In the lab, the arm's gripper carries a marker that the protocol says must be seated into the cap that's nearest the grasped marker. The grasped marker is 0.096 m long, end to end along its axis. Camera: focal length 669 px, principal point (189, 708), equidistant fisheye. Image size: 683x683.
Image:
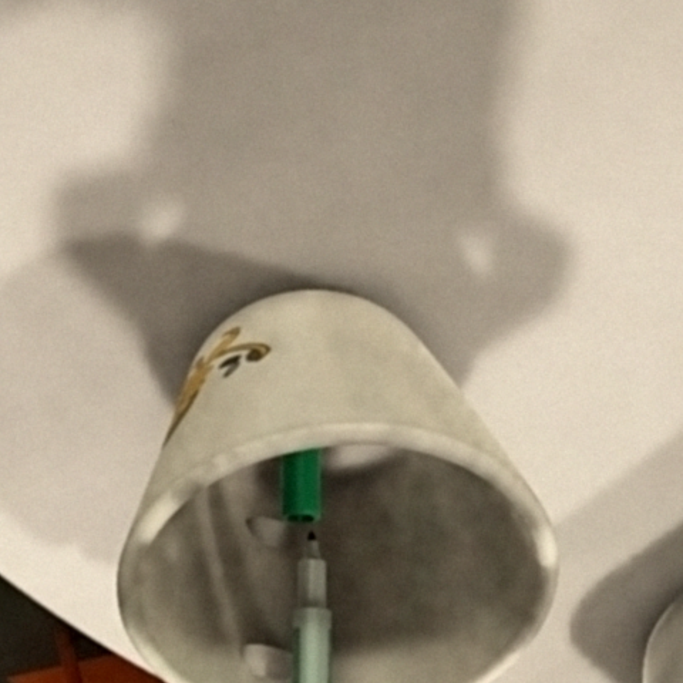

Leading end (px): (311, 531)
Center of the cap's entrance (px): (300, 518)
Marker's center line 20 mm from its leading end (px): (311, 605)
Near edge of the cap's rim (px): (300, 514)
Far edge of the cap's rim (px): (300, 522)
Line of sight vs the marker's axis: 73°
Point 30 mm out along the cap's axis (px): (299, 631)
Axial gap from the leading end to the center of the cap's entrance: 2.8 mm
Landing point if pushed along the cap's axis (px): (311, 521)

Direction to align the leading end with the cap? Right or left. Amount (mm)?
2.9 mm left

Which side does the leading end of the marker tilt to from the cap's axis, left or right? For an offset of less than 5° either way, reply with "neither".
neither

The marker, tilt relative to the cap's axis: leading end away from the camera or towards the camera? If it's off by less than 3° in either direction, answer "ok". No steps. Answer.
ok
